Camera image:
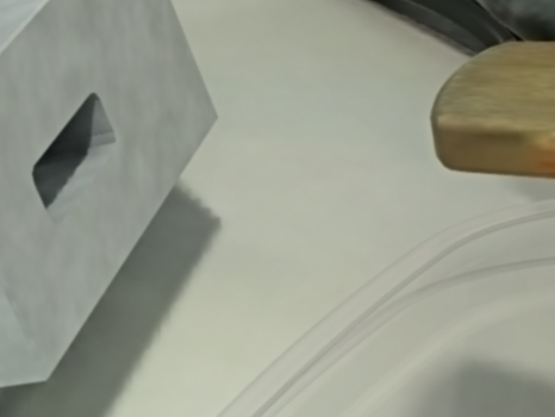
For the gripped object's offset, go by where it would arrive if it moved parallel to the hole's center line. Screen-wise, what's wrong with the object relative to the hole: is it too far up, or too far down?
It's too far down on the screen.
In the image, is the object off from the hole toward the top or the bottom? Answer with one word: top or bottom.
bottom
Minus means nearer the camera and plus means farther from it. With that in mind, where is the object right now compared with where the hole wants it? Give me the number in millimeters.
-2.6 mm
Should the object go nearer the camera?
No
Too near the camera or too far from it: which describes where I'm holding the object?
Too near the camera.
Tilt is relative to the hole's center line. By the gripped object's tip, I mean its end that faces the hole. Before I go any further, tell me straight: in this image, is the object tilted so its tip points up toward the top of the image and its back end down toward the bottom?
Yes
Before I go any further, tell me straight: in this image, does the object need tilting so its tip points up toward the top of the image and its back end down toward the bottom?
No
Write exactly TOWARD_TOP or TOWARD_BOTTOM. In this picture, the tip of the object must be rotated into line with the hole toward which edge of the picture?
TOWARD_BOTTOM
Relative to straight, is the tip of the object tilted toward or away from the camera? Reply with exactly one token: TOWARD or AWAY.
AWAY
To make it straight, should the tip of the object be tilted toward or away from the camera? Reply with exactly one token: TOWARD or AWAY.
TOWARD
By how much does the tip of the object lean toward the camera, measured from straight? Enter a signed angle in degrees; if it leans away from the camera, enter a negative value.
-5°
